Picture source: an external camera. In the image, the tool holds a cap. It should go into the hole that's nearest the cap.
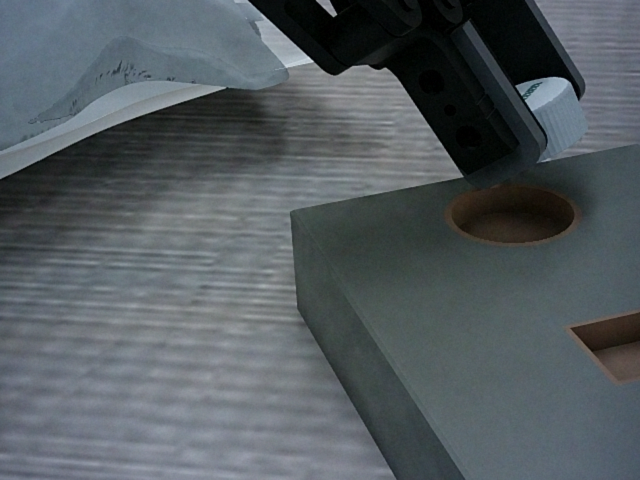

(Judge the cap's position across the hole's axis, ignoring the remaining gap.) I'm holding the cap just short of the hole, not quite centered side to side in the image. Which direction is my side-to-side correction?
Leftward.
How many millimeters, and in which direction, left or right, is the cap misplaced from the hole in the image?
4.4 mm, right
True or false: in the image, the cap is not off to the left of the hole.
True
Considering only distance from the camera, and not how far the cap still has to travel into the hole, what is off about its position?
It is too far from the camera
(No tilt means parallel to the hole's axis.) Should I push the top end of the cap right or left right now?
Right
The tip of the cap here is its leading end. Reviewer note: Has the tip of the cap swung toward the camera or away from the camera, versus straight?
The tip has swung 7° toward the camera.
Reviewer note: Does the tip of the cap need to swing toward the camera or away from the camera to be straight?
The tip needs to swing 7° away from the camera.
